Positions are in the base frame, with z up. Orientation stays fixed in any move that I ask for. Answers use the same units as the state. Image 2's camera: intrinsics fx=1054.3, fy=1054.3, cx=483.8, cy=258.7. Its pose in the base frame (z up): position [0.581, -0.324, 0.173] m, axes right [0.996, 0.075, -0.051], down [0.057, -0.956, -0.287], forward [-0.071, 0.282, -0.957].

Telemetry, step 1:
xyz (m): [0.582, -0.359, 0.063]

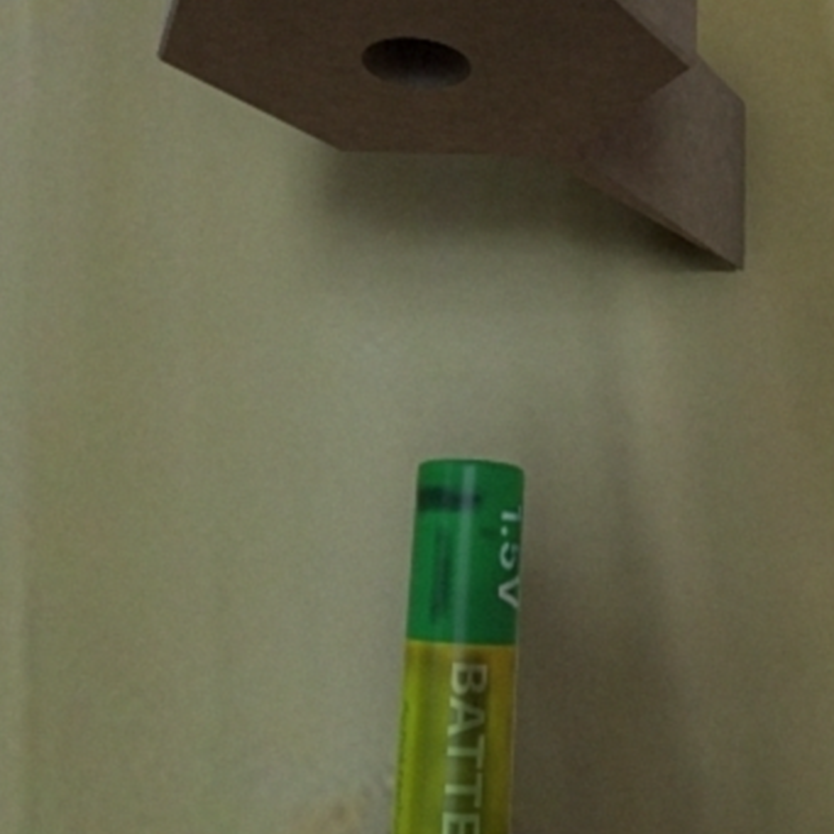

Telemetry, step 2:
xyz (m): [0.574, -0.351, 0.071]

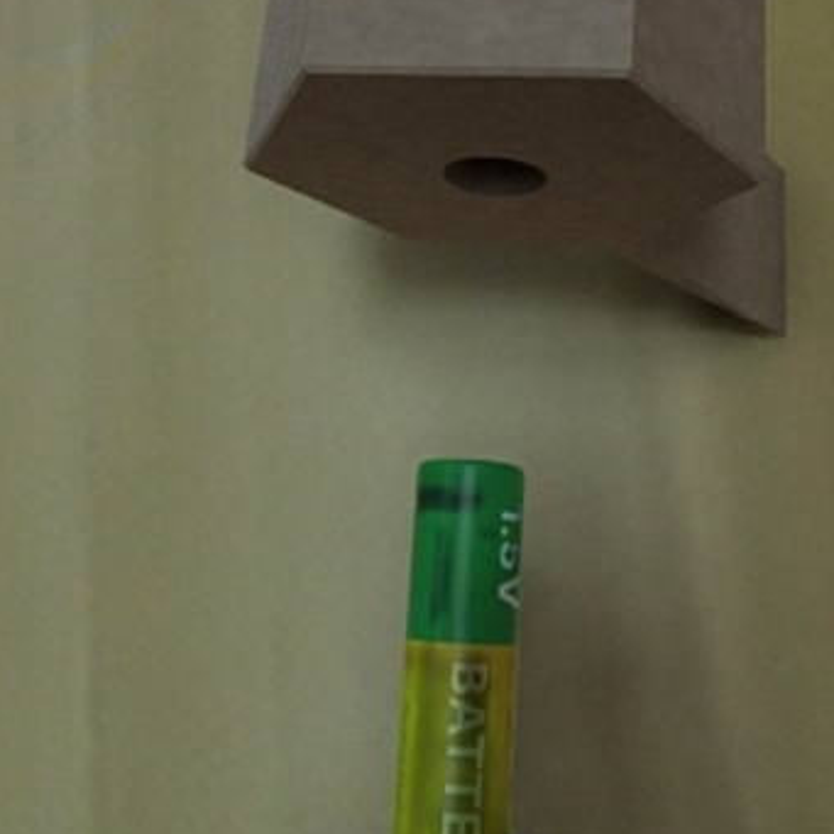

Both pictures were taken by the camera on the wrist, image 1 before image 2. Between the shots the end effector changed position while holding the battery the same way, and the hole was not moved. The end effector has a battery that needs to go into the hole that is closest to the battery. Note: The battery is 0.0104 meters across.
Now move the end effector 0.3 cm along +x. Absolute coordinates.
[0.577, -0.351, 0.071]

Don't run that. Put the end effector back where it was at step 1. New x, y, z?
[0.582, -0.359, 0.063]

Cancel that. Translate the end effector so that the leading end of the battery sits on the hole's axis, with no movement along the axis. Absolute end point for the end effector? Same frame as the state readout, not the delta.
[0.574, -0.351, 0.068]
